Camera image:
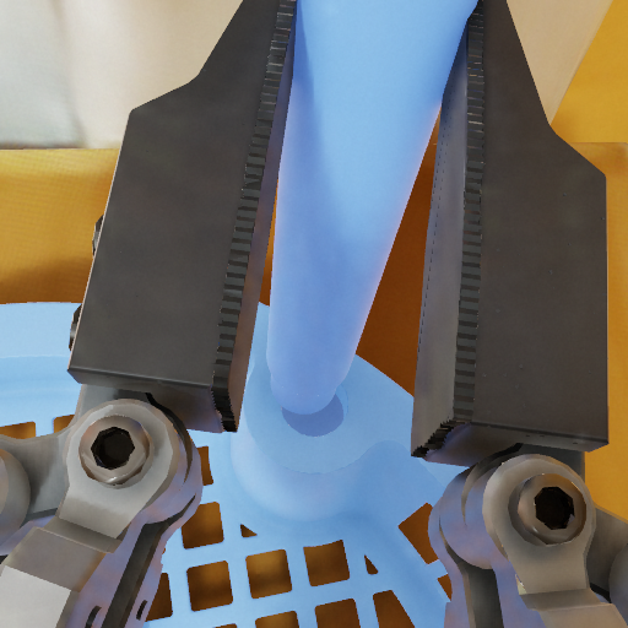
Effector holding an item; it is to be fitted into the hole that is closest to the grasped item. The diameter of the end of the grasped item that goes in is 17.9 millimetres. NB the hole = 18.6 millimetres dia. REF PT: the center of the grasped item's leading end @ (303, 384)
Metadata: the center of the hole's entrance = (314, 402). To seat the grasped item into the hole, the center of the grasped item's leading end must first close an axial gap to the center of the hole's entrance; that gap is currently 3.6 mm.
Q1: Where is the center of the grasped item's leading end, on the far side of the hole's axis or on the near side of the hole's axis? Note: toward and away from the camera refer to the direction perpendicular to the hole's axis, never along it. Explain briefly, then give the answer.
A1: Leading end at (303, 384), hole at (314, 402)
Gap along the axis ≈ 3.6 mm
Pushed straight in, it lands at (302, 387)
Its miss has a component of 12.4 px to the far side
Scale that way ≈ 3.48 px/mm
Offset = 12.4 / 3.48 = 3.6 mm
So: far side
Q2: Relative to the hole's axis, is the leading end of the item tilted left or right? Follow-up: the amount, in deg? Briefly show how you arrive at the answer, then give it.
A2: Leading end at (303, 384)
50 mm back along its center line: (319, 302)
If it were straight, that would be at (314, 314)
The difference has a component of 3.2 px right
At about 4.71 px/mm, that's 3.2 / 4.71 = 0.7 mm
Its tail end leans asin(0.7 / 50) = 1° that way, so its leading end points left
So: 1° left
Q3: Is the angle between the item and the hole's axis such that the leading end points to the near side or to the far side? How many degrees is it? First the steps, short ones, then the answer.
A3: If it were straight, the item would be seen about 17° from end-on
It's seen about 21° from end-on
Its tail end leans 21 - 17 = 4° to the far side, so its leading end points to the near side
So: 4° to the near side
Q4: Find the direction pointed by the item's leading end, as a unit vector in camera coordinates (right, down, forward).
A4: [-0.08, 0.43, 0.90]
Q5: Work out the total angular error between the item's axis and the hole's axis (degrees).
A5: 3
